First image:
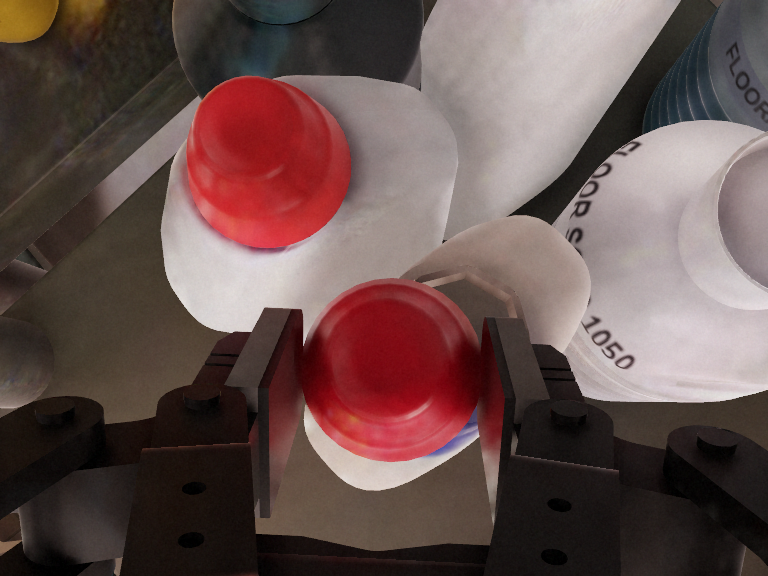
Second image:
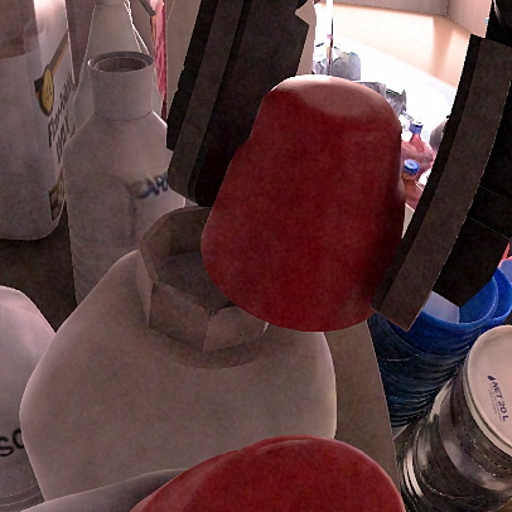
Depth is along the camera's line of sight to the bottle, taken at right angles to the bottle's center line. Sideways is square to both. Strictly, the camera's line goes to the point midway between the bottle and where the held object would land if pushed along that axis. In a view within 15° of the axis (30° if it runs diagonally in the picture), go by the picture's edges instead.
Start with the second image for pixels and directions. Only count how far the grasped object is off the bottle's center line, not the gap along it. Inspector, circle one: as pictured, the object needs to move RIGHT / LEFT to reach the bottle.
Left
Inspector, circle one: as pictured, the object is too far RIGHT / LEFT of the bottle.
Right
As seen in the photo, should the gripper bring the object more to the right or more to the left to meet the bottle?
It should bring it more to the left.
